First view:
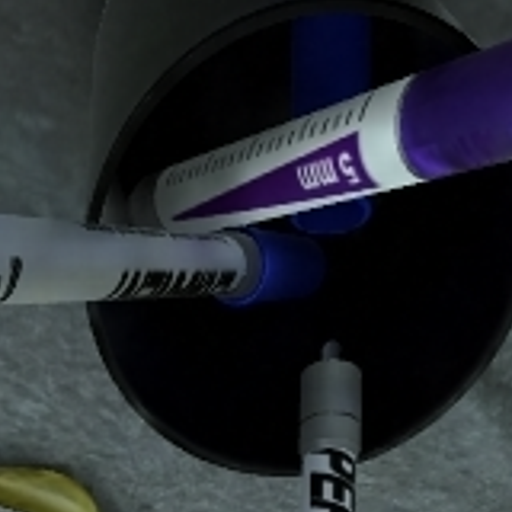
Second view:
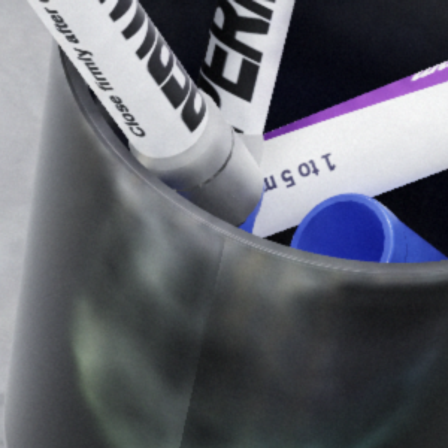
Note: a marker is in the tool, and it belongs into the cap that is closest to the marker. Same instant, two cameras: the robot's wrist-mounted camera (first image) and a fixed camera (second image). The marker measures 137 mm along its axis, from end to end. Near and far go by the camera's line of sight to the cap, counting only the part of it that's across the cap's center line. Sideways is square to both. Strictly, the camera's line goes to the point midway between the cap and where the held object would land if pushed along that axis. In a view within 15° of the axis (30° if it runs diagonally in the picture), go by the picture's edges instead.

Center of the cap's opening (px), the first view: (330, 215)
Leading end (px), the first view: (331, 341)
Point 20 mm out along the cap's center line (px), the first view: (330, 315)
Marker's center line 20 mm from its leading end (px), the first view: (330, 430)
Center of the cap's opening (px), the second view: (340, 247)
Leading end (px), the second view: (239, 220)
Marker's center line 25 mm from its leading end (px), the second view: (172, 126)
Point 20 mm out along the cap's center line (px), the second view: (273, 199)
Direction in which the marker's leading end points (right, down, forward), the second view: [0.31, 0.48, 0.82]
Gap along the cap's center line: 23.5 mm
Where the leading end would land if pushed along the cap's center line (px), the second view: (318, 276)
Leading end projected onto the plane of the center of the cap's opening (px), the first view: (332, 227)

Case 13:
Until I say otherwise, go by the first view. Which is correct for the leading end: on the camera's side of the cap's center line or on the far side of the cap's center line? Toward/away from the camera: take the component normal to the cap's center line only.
Far side

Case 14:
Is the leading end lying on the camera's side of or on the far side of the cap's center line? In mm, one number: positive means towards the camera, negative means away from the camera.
-5.1

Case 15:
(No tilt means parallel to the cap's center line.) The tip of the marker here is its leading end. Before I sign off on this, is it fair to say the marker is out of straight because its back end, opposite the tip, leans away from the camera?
No

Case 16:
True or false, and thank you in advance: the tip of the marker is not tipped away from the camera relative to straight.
False

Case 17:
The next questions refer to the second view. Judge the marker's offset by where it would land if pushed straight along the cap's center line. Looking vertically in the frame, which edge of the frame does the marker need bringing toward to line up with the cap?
The top edge

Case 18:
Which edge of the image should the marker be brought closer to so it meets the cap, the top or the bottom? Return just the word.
top
